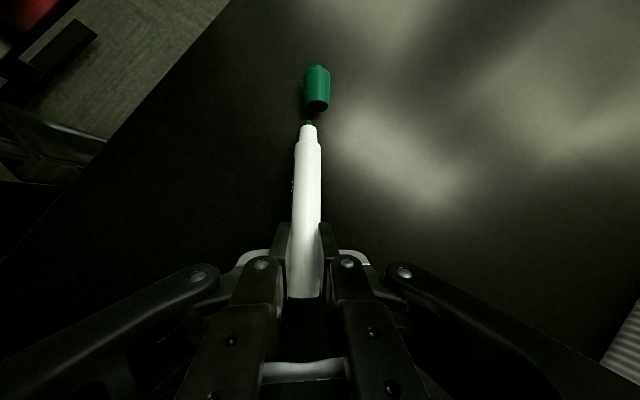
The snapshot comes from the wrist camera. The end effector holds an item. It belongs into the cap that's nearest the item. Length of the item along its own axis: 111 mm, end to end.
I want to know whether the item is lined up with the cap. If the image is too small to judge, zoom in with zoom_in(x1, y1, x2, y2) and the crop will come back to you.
zoom_in(250, 80, 360, 190)
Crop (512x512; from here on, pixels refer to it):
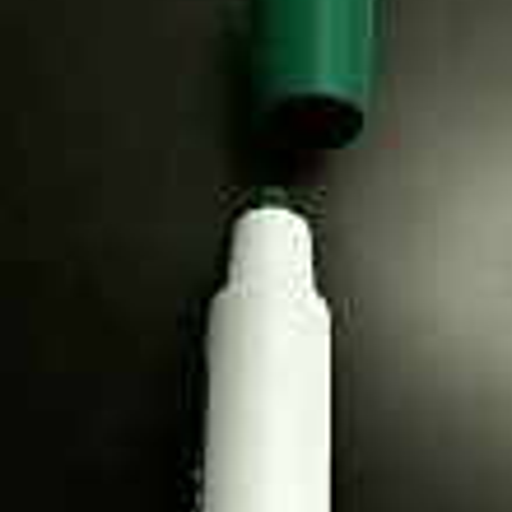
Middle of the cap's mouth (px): [310, 125]
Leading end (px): [273, 191]
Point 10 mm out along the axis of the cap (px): [309, 189]
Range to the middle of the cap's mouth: 15.0 cm
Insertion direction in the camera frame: [0.02, -1.00, 0.06]
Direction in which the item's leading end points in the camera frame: [0.01, -0.96, 0.29]
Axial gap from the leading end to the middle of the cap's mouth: 10.3 mm
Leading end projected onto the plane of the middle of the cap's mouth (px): [275, 125]

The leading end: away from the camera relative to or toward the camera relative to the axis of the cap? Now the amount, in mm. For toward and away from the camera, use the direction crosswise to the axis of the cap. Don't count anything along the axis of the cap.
Away, 0.3 mm

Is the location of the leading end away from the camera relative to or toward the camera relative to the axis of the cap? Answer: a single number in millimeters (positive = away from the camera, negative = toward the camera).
0.3

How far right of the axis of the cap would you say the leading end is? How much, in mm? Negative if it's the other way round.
-5.4

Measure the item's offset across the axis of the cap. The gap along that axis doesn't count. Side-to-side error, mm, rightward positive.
-5.4 mm

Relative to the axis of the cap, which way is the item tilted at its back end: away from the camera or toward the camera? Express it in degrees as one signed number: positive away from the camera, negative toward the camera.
-14

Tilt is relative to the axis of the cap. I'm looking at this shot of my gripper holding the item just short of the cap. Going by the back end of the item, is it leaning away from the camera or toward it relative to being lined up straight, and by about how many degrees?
Toward the camera, 14°
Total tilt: 14 degrees
